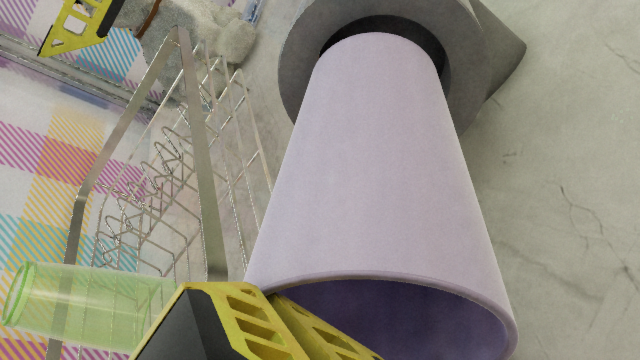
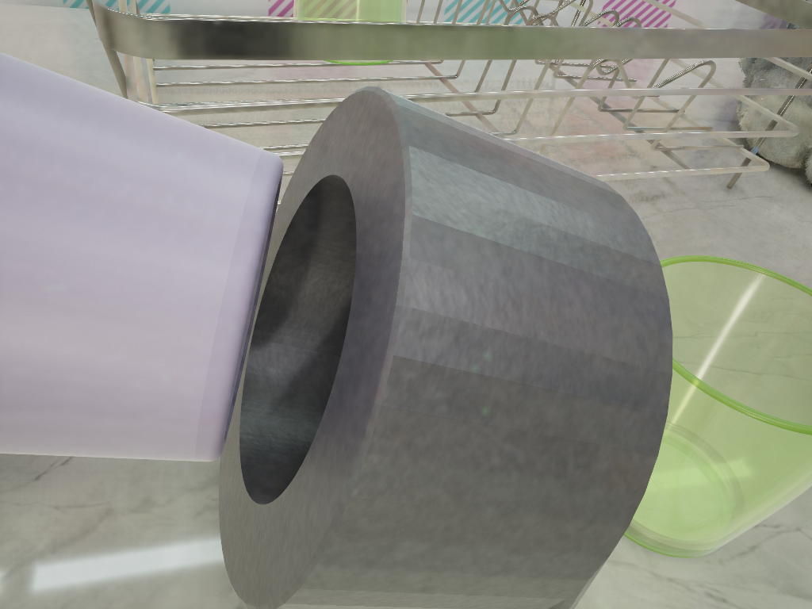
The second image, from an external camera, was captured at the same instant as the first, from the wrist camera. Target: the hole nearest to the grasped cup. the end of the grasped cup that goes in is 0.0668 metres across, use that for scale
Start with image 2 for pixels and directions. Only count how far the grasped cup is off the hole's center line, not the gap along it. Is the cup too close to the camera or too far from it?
Too close
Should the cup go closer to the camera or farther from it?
Farther
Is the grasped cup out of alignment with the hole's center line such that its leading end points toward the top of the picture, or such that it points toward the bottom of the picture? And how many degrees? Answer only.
1° up
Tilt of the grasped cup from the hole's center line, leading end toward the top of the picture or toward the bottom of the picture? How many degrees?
1° up
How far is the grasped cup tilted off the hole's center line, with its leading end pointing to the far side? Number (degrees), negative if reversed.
-13
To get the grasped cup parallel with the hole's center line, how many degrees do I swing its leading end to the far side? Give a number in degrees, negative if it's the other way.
13
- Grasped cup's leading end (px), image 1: (373, 86)
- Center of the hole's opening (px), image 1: (380, 83)
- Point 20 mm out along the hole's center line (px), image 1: (380, 101)
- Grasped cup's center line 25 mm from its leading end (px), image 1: (372, 120)
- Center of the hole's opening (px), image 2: (288, 333)
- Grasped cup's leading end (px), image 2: (253, 307)
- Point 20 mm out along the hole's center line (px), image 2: (190, 312)
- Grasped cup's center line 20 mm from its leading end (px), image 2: (149, 287)
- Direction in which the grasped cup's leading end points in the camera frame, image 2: [0.96, 0.20, 0.21]
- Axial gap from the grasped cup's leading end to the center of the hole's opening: 8.8 mm
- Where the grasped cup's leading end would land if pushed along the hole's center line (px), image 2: (295, 317)
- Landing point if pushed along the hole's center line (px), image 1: (373, 78)
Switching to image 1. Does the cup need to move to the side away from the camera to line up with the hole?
Yes
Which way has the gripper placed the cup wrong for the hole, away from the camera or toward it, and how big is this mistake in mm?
Toward the camera, 2.7 mm.
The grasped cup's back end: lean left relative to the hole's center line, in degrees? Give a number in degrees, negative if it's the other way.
-1
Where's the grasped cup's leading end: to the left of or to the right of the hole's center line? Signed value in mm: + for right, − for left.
-3.5
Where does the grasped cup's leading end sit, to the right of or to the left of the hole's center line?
Left
